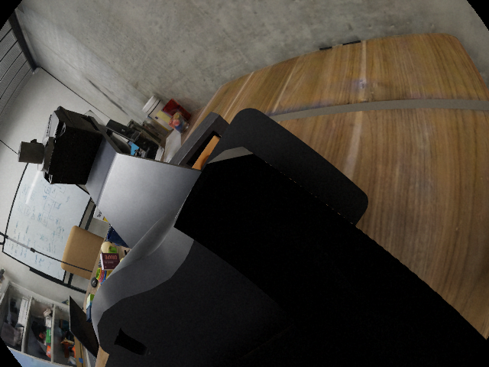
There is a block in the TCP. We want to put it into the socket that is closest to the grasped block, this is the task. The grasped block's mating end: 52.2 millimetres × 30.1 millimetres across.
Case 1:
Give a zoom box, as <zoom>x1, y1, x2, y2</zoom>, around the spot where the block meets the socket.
<zoom>160, 110, 260, 210</zoom>
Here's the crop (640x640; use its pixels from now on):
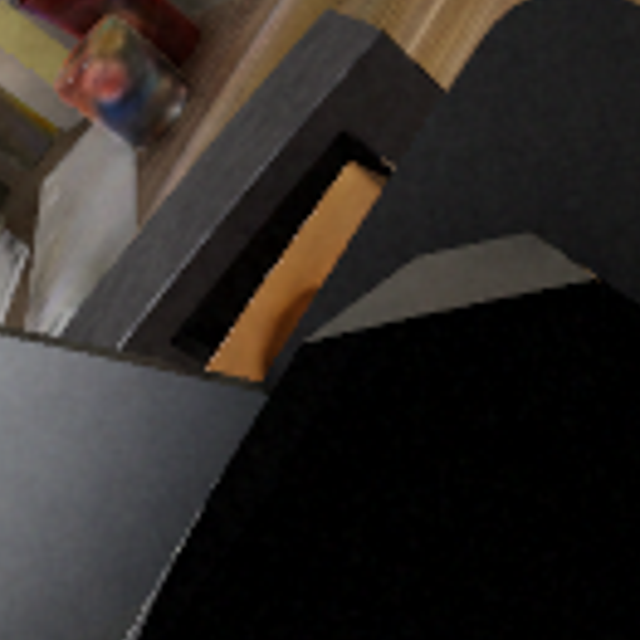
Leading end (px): [335, 298]
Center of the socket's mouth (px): [319, 279]
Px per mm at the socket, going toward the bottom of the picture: 4.6
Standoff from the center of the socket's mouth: 18 mm
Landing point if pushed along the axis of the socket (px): [305, 269]
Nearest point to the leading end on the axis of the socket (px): [350, 308]

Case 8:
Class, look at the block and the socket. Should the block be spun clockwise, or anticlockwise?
clockwise

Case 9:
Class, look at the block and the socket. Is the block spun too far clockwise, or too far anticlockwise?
anticlockwise

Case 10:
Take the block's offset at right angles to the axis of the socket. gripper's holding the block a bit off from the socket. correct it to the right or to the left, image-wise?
to the right

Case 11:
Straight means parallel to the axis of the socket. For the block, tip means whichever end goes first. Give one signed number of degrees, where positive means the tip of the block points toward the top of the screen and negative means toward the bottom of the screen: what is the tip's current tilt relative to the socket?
5

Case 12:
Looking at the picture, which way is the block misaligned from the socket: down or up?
Up

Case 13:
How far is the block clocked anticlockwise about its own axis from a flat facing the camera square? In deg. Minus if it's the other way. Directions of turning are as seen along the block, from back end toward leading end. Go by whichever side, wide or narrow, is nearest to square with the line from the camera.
21
